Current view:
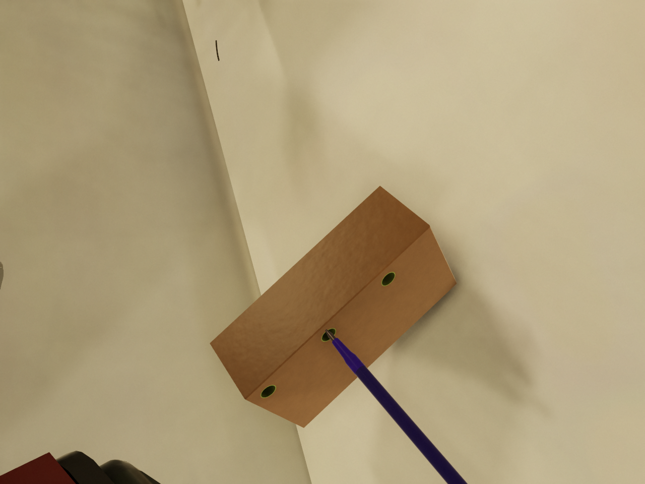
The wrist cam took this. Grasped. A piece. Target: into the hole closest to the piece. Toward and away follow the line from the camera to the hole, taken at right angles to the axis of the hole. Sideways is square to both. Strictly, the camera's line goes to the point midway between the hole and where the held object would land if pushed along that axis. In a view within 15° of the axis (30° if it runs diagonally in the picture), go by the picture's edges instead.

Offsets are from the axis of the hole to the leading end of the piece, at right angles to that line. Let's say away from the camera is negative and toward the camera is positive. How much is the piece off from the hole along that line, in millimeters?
+9 mm
